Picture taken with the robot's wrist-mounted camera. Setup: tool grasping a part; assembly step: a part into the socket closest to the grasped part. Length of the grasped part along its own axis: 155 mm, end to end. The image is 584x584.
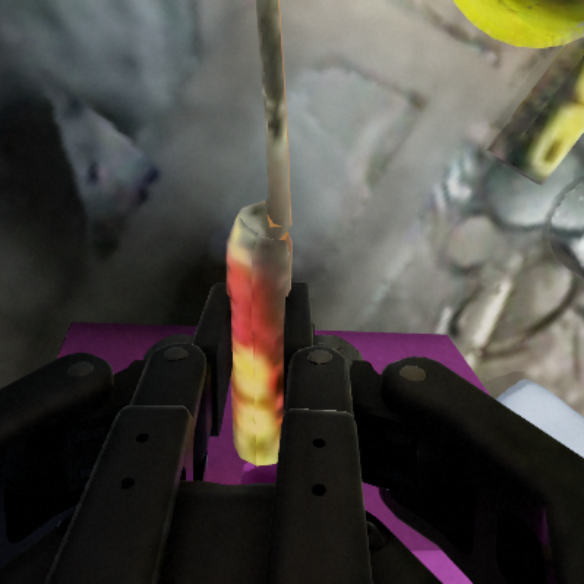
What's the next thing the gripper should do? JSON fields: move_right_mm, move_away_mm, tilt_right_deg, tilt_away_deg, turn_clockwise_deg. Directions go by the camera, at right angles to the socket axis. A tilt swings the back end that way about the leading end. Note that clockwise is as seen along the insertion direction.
{"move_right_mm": 4.1, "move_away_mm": 0.1, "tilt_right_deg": 8, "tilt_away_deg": 3, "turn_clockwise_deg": 0}
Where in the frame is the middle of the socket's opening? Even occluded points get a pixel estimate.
x=271, y=481
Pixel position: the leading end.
x=263, y=440
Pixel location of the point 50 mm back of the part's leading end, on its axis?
x=258, y=292
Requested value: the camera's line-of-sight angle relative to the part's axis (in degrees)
46°
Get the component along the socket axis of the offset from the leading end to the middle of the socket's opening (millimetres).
13.9 mm
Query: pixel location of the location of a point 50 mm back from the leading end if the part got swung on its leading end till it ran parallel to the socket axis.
x=283, y=290
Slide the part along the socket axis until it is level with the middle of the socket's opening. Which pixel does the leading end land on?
x=258, y=479
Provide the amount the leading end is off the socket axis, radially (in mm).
4.1 mm
